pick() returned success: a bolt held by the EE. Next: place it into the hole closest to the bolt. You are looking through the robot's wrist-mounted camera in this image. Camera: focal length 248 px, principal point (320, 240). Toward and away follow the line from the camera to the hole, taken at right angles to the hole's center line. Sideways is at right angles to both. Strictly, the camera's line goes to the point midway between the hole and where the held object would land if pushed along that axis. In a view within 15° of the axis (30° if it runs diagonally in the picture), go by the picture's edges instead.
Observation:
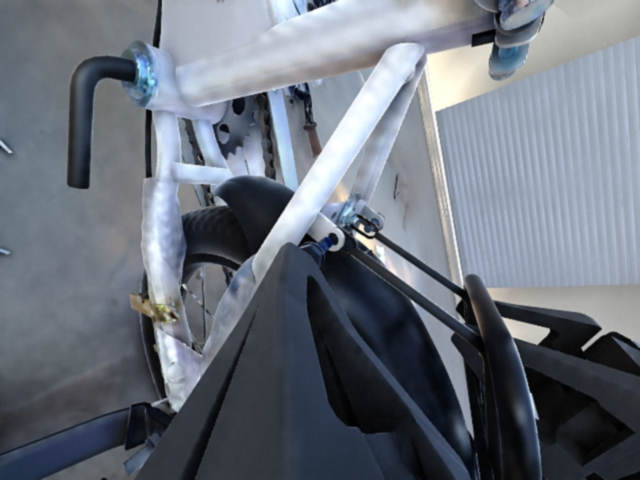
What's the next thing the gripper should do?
Swing the bolt's back end 8 degrees toward the top of the picture and 2 degrees away from the viewer, pivoting on its leading end. Then push it straight in.
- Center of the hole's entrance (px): (332, 239)
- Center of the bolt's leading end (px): (327, 242)
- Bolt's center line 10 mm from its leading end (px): (318, 249)
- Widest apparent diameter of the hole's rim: 14 px
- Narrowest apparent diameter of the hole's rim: 12 px
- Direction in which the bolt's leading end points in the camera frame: [0.40, -0.30, 0.87]
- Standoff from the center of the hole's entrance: 6.3 mm
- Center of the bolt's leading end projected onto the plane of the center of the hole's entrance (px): (332, 240)
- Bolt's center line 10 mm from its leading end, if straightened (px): (316, 246)
